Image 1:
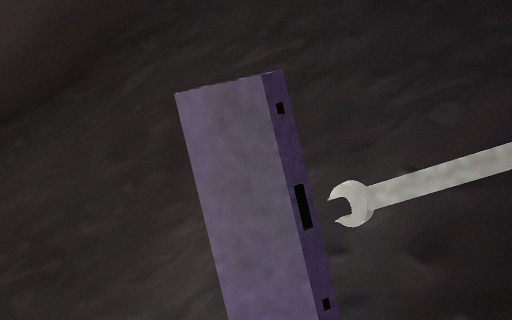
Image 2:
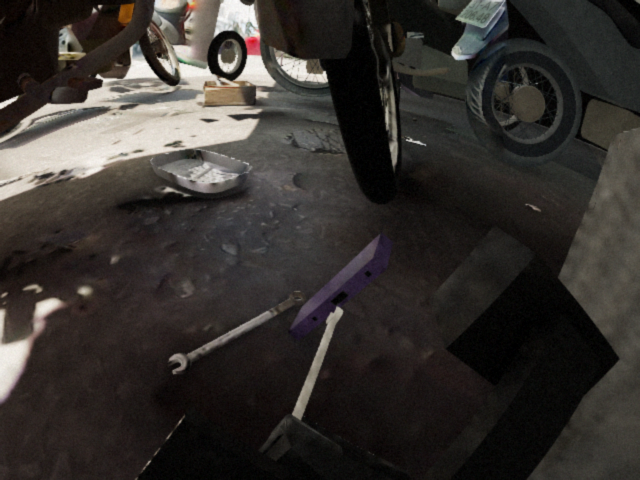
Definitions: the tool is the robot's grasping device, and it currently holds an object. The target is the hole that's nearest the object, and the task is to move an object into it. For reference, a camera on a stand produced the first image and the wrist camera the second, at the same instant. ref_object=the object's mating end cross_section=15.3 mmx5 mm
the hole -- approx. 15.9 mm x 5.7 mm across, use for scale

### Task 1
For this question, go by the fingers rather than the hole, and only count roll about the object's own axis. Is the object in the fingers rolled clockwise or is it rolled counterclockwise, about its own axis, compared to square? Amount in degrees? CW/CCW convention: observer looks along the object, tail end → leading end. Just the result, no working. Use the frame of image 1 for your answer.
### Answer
counterclockwise, 1 degree
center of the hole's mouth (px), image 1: (303, 206)
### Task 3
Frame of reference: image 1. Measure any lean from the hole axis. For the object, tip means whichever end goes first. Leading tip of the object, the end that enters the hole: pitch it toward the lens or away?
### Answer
Toward the lens
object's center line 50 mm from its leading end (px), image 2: (320, 354)
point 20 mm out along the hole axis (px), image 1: (350, 200)
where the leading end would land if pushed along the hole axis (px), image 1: (309, 212)
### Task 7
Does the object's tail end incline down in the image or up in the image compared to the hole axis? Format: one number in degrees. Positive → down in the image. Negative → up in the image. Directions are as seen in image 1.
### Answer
-7
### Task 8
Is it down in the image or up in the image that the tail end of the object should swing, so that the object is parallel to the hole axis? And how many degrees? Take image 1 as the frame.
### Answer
down, 7 degrees
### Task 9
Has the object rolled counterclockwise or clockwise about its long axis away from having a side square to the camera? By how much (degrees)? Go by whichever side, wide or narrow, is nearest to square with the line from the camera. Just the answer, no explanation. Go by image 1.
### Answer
counterclockwise, 7 degrees
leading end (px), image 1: (334, 208)
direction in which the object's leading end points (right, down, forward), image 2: [0.25, -0.38, 0.89]
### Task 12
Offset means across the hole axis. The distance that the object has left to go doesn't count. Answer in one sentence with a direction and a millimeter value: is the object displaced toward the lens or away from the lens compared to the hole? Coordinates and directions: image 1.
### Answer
It is displaced 3.3 mm away from the lens.
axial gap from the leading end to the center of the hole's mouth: 10.4 mm
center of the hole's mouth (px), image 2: (339, 298)
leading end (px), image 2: (336, 310)
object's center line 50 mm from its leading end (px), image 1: (453, 173)
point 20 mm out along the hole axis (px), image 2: (332, 315)
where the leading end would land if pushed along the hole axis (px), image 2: (340, 302)
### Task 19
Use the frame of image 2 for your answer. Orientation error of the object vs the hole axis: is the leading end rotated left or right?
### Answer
left
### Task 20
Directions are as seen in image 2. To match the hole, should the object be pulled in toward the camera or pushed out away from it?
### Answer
Pulled in
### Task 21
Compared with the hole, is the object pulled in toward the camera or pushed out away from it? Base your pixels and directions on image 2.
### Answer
Pushed out
